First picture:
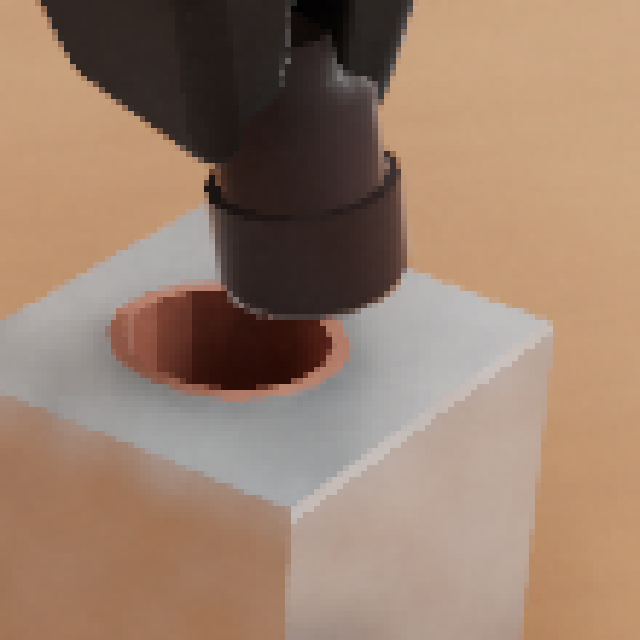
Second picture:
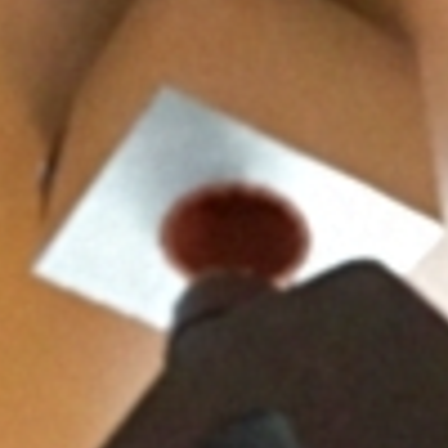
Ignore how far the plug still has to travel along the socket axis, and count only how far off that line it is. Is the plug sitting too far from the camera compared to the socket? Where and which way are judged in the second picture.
Yes
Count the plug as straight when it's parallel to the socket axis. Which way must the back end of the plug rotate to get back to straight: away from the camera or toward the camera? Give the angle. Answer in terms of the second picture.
Away from the camera, 10°
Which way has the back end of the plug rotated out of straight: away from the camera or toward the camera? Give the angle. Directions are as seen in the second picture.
Toward the camera, 10°
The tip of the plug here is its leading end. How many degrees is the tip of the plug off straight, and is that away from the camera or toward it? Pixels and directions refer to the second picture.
10°, away from the camera
